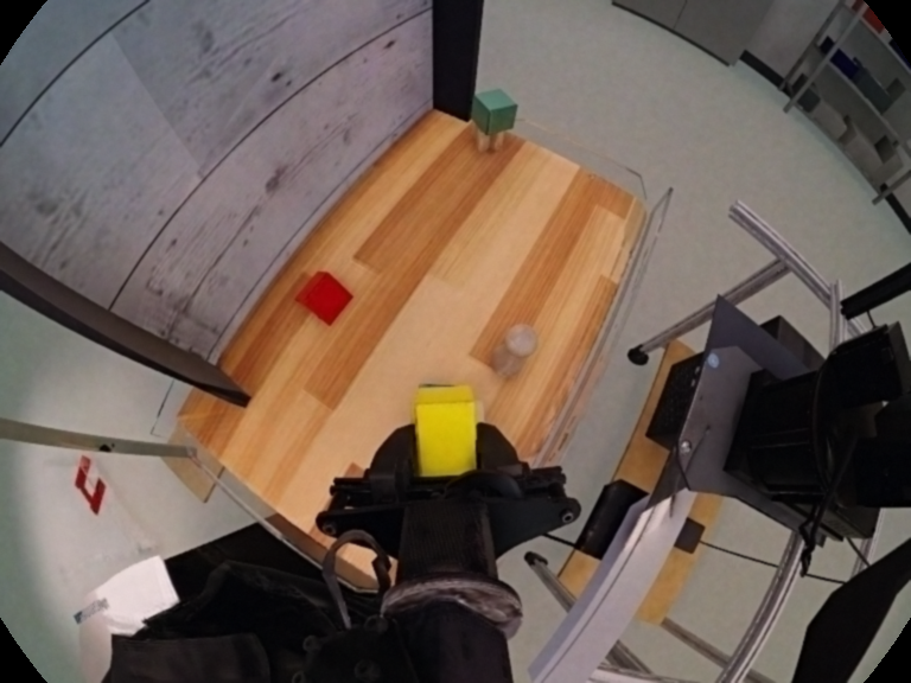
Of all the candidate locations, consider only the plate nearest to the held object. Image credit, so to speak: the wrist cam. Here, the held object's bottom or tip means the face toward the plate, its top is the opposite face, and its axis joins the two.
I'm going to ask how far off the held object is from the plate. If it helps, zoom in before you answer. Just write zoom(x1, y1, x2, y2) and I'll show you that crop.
zoom(350, 360, 510, 520)
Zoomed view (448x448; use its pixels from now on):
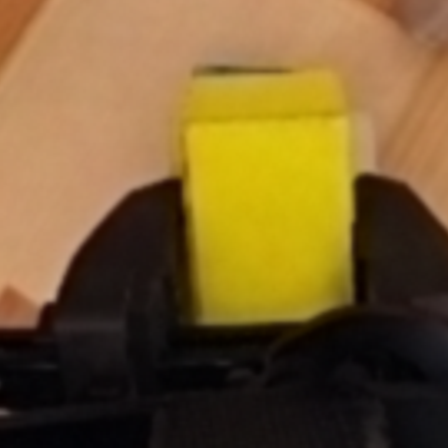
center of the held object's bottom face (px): (273, 221)
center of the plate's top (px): (276, 221)
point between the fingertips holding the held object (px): (272, 224)
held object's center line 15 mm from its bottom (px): (273, 253)
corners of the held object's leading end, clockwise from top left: (189, 75), (339, 67), (351, 351), (213, 358)
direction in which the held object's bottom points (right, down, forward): [-0.02, -0.13, 0.99]
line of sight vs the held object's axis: 23 degrees
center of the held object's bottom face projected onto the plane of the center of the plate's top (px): (272, 222)
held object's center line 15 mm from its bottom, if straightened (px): (274, 220)
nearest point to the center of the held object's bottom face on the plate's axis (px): (277, 219)
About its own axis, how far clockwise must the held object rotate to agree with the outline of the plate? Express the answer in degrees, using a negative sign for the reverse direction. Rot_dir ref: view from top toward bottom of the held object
1
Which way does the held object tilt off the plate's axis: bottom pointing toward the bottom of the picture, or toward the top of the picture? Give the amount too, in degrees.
up, 24 degrees
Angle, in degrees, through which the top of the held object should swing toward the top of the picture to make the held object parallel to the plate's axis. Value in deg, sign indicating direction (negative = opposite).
24
